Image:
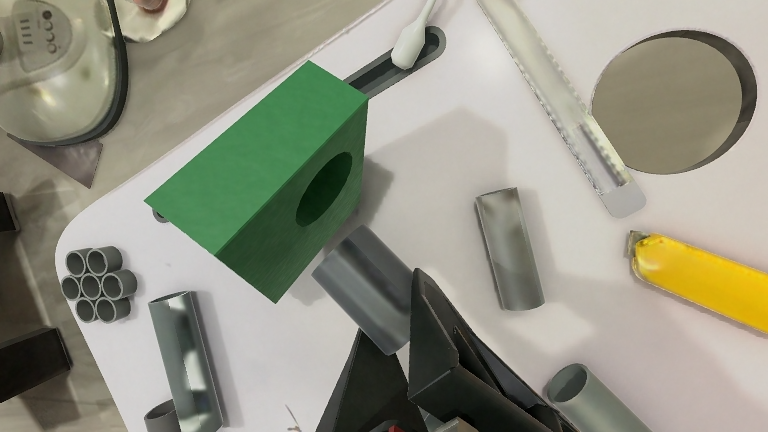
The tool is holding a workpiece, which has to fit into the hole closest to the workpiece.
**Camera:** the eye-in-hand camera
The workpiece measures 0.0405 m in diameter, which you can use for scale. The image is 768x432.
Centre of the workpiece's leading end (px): [338, 249]
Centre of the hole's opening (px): [325, 190]
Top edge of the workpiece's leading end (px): [365, 223]
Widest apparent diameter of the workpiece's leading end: 75 px
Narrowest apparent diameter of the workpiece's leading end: 8 px
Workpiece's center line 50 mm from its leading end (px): [403, 316]
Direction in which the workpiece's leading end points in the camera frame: [-0.71, -0.70, 0.08]
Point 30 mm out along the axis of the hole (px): [372, 222]
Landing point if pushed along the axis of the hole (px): [308, 227]
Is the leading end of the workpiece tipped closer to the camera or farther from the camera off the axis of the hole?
Closer
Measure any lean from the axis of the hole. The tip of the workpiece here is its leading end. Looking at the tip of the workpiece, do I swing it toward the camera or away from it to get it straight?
Away
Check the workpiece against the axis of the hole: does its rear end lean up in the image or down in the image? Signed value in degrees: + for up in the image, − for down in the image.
-10
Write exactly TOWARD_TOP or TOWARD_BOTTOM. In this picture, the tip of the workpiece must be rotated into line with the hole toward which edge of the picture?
TOWARD_BOTTOM
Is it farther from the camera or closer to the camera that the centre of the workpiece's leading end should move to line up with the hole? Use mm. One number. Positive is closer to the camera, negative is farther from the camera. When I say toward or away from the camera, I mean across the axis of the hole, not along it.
13.0
